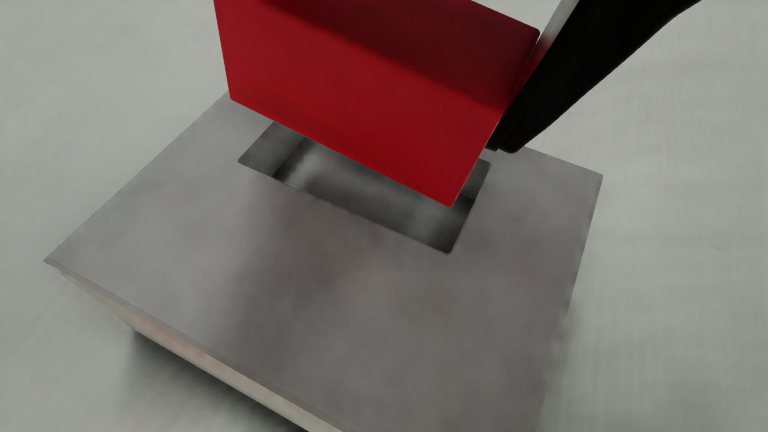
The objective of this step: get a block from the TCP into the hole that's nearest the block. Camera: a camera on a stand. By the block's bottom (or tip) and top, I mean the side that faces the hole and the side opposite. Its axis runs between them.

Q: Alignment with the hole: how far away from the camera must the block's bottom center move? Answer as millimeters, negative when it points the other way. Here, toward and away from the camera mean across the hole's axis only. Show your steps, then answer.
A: Bottom at (364, 116), hole at (365, 162)
Gap along the axis ≈ 12.1 mm
Pushed straight in, it lands at (364, 154)
Its miss has a component of 7.6 px away from the camera
Scale that way ≈ 3.19 px/mm
Offset = 7.6 / 3.19 = 2.4 mm
So: -2.4
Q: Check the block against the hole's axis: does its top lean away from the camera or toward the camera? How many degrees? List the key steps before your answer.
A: If it were straight, the block would be seen about 47° from end-on
It's seen about 46° from end-on
Its top leans 47 - 46 = 1° toward the camera, so its bottom points away from the camera
So: Toward, 1 degree
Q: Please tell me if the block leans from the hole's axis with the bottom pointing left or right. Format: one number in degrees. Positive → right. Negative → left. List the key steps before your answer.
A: Bottom at (364, 116)
20 mm back along its center line: (379, 33)
If it were straight, that would be at (364, 30)
The difference has a component of 15.2 px right
At about 5.72 px/mm, that's 15.2 / 5.72 = 2.7 mm
Its top leans asin(2.7 / 20) = 8° that way, so its bottom points left
So: -8
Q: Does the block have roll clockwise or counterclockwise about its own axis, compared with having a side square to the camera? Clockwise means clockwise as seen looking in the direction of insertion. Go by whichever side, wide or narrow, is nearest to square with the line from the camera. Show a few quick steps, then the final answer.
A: Across its bottom, its midline runs from (264, 68) to (470, 167)
Square to the camera, that would run from (246, 92) to (477, 138)
So it's rolled about 20° clockwise
So: Clockwise
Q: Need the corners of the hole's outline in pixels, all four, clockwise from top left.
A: (301, 91), (492, 163), (449, 255), (235, 161)
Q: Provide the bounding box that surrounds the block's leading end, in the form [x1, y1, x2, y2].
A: [228, 40, 488, 210]
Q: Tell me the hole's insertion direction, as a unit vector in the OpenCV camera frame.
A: [-0.03, 0.56, 0.83]
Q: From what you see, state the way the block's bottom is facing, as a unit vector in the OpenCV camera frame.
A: [-0.17, 0.53, 0.83]
